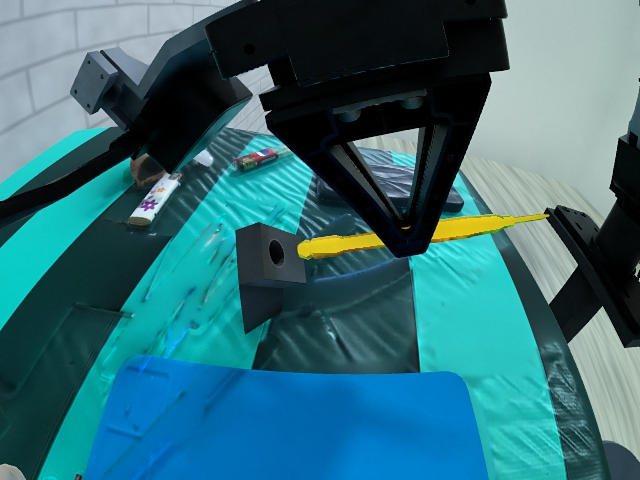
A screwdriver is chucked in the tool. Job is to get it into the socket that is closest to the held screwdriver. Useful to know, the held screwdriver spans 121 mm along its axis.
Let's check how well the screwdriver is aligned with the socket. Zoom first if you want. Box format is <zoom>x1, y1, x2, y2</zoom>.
<zoom>230, 180, 380, 330</zoom>
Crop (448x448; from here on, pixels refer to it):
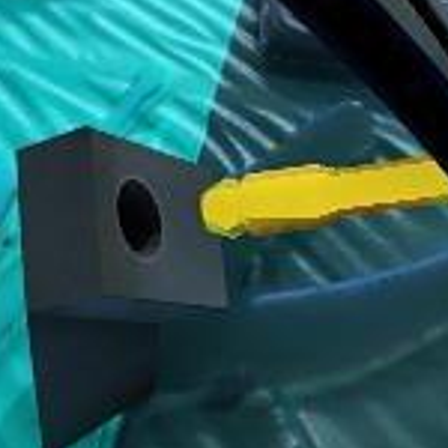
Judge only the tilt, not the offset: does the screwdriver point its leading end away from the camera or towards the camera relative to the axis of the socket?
towards
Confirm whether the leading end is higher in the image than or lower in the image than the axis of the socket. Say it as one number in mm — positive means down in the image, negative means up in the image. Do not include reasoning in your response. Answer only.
1.5
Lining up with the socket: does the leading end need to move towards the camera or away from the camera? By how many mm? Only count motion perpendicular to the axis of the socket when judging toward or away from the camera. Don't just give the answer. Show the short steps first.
Leading end at (207, 211), socket at (140, 218)
Gap along the axis ≈ 9.6 mm
Pushed straight in, it lands at (157, 224)
Its miss has a component of 15.1 px away from the camera
Scale that way ≈ 3.44 px/mm
Offset = 15.1 / 3.44 = 4.4 mm
=> towards, 4.4 mm
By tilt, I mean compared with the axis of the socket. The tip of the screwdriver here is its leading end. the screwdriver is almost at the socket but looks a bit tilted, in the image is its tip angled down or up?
its tip is angled up.
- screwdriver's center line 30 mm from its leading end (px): (397, 185)
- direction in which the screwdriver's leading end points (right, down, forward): [-0.96, 0.14, 0.23]
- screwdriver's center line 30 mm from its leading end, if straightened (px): (384, 165)
